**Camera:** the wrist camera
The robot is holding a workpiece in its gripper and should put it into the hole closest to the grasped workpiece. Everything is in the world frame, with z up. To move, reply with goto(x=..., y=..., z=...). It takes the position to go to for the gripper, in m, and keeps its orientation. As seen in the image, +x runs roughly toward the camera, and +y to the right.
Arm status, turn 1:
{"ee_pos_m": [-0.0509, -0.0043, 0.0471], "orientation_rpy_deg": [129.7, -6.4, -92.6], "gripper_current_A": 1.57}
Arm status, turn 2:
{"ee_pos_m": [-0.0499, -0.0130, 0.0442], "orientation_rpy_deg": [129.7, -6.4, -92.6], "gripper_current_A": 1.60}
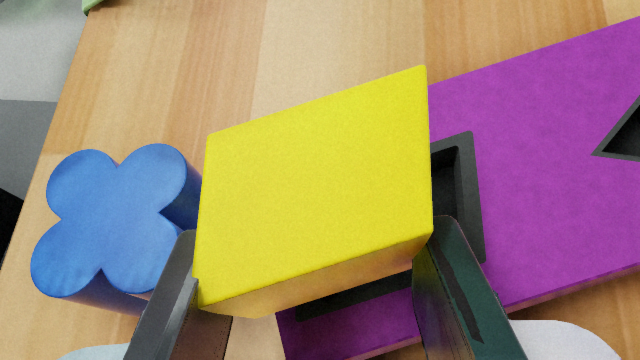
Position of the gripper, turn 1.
[-0.0509, -0.0043, 0.0471]
